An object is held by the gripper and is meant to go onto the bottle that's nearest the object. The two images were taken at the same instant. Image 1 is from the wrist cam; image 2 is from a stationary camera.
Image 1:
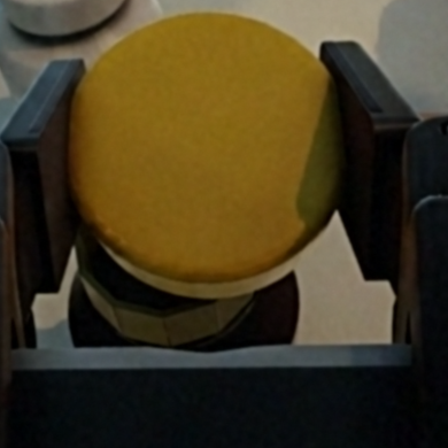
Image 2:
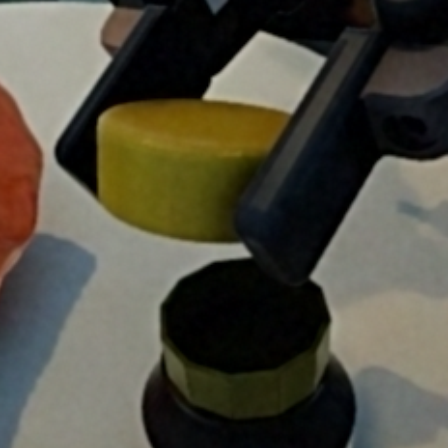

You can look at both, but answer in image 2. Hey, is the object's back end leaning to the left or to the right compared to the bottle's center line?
right

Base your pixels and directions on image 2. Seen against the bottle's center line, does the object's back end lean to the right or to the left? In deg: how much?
right, 9°

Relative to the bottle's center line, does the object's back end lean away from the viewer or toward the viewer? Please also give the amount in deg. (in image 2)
away, 15°

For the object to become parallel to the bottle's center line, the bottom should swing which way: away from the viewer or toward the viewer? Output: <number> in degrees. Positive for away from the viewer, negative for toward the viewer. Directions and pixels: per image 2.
15

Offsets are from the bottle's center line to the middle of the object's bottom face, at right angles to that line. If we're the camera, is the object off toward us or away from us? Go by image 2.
away from us

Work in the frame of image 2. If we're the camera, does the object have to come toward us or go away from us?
toward us
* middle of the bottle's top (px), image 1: [163, 227]
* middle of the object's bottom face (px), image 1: [206, 169]
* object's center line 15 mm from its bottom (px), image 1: [204, 135]
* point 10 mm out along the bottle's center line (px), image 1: [156, 197]
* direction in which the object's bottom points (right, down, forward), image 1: [0.09, 0.41, 0.91]
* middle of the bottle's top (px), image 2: [242, 311]
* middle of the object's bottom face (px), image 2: [206, 204]
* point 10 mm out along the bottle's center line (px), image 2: [240, 276]
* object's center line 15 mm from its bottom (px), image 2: [212, 126]
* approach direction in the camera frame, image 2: [0.11, 0.72, 0.68]
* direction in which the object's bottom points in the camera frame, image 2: [-0.06, 0.88, 0.48]
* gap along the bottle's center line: 21.6 mm
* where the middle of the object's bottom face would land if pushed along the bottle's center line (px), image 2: [214, 285]
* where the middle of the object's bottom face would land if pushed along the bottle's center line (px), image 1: [216, 237]
